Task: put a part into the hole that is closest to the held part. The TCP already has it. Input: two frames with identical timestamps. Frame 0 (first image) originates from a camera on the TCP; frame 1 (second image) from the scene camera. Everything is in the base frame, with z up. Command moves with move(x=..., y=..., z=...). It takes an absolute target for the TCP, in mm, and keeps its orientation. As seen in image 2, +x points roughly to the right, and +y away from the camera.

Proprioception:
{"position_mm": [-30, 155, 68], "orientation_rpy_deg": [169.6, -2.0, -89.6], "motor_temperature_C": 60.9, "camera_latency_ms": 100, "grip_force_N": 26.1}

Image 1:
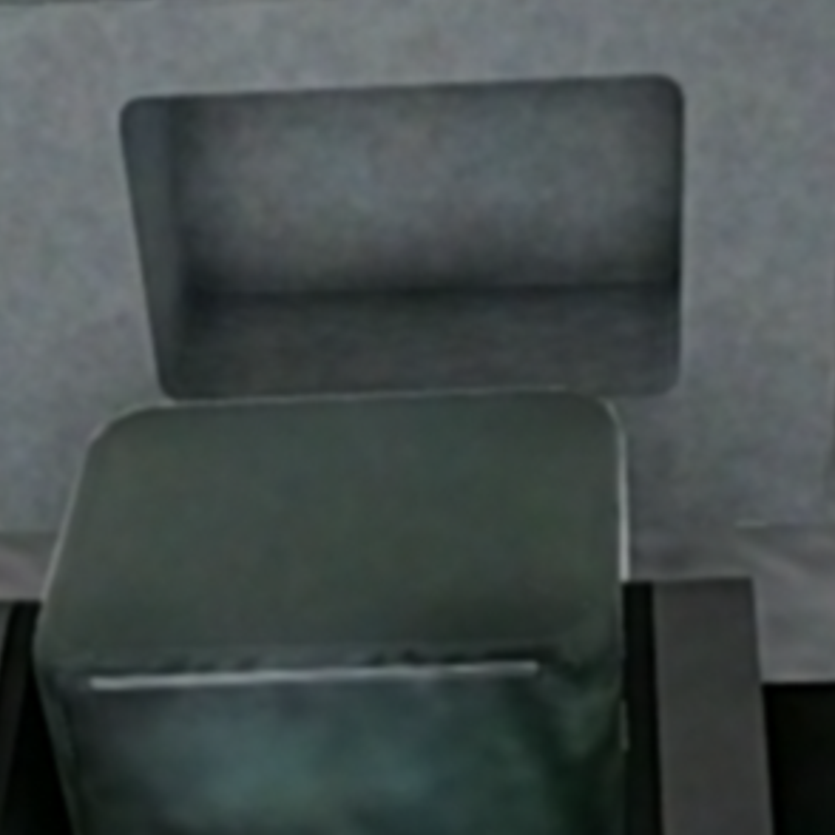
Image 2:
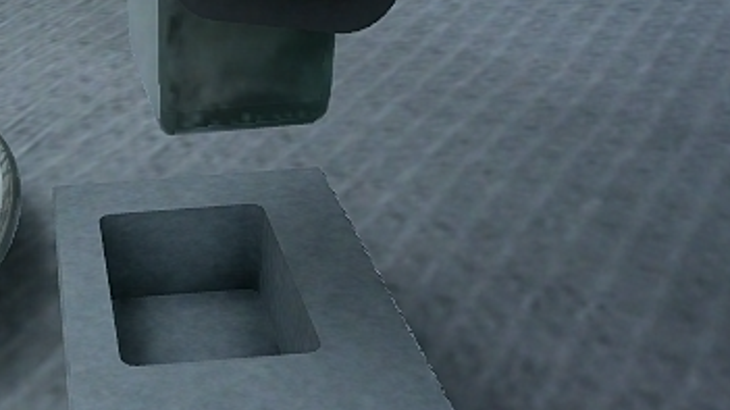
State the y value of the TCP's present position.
155 mm
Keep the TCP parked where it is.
move(x=-30, y=155, z=68)
